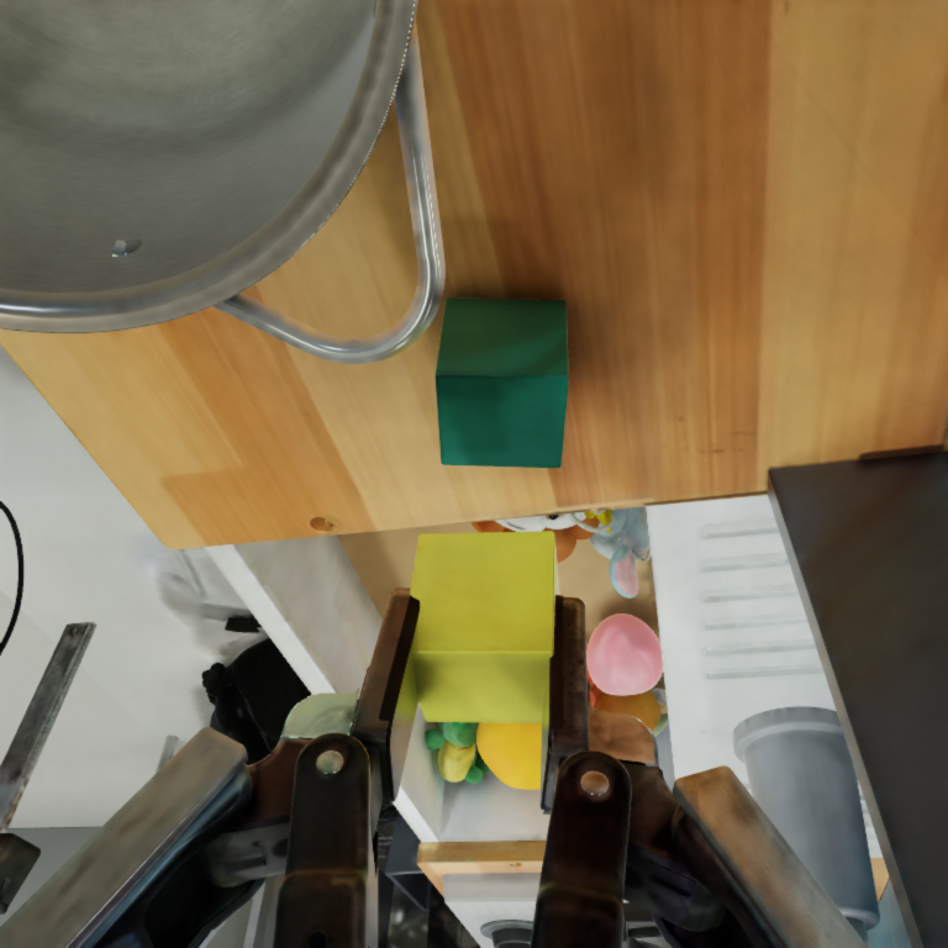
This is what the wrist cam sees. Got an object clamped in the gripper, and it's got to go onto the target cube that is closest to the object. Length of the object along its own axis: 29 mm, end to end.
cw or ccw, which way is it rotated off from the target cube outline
ccw

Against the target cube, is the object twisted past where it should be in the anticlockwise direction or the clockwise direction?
anticlockwise

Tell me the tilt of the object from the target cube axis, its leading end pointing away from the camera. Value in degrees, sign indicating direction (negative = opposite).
0

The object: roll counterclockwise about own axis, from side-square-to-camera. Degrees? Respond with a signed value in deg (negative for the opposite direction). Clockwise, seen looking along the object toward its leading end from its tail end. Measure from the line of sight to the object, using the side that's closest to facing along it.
9

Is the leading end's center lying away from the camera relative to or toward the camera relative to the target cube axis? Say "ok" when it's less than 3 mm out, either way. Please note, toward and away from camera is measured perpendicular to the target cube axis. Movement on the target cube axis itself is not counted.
Away

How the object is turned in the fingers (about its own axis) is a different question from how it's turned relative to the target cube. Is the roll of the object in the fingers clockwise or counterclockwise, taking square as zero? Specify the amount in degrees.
Counterclockwise, 7 degrees

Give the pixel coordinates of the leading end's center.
[493, 571]

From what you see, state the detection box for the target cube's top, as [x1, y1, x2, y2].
[433, 374, 569, 470]

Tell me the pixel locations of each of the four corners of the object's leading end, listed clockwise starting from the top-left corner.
[418, 532], [554, 529], [561, 607], [439, 607]

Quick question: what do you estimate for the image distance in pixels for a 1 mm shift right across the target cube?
4.3

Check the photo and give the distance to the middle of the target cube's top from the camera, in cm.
19.2 cm

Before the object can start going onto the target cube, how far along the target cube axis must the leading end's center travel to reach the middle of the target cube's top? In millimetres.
28.6 mm

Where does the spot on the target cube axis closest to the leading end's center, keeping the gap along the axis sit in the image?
[496, 520]

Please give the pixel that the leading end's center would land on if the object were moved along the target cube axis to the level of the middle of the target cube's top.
[497, 476]

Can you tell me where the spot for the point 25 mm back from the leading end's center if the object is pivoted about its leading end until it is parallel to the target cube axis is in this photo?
[488, 671]
